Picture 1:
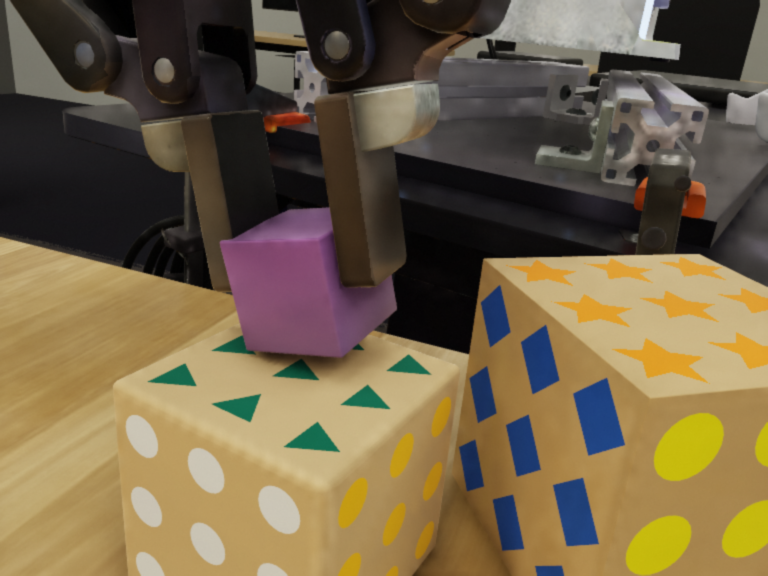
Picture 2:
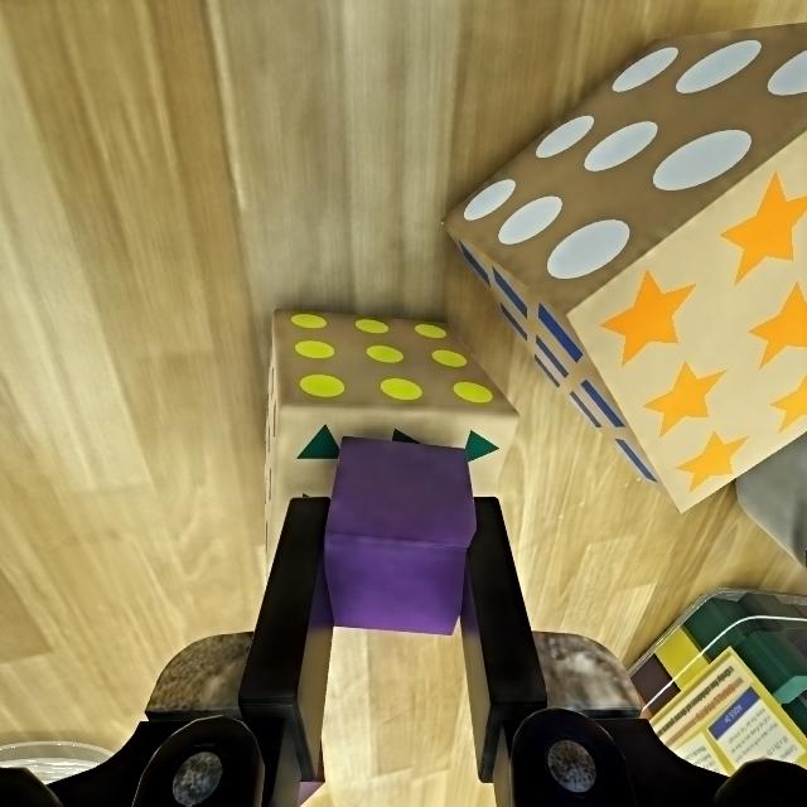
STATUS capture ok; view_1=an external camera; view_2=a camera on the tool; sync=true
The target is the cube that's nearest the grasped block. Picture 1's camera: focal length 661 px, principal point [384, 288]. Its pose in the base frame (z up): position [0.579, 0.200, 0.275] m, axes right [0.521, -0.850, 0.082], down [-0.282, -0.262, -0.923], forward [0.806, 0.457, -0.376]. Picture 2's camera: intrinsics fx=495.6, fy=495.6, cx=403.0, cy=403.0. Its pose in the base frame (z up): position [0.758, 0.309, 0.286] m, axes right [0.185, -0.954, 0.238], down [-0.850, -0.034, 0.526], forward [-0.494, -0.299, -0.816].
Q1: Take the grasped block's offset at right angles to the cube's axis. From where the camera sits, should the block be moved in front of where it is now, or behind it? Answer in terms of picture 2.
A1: behind
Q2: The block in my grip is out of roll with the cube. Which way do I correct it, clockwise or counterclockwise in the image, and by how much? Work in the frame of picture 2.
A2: Clockwise, by 4°.
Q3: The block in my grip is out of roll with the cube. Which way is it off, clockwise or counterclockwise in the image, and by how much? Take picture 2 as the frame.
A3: Counterclockwise, by 4°.
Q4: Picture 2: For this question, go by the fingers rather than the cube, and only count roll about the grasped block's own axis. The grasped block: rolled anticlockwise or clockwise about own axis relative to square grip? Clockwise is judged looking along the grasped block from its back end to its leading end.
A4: clockwise
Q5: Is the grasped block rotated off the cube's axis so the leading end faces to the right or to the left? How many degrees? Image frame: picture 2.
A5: right, 14°
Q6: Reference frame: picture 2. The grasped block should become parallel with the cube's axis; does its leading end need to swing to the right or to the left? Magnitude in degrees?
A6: left, 14°
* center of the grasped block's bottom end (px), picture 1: [324, 330]
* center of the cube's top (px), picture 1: [297, 371]
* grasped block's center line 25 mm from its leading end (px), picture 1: [302, 223]
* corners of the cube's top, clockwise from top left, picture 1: [109, 379], [281, 300], [462, 364], [324, 486]
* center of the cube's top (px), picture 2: [389, 508]
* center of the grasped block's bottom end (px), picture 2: [397, 487]
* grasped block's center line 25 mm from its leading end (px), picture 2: [394, 589]
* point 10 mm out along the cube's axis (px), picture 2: [399, 540]
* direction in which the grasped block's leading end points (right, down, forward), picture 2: [0.01, -0.57, 0.82]
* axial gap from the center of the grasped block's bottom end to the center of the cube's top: 5.3 mm
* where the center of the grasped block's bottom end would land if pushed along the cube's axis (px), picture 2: [392, 471]
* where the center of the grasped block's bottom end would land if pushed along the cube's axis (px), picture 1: [323, 350]
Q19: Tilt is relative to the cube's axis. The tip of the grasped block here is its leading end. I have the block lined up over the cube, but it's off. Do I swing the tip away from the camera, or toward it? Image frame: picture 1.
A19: Away from the camera.
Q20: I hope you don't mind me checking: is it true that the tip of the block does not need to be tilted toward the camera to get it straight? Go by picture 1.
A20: Yes
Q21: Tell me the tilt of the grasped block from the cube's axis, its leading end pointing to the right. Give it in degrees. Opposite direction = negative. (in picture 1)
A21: 14
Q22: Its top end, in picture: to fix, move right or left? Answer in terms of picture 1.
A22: right
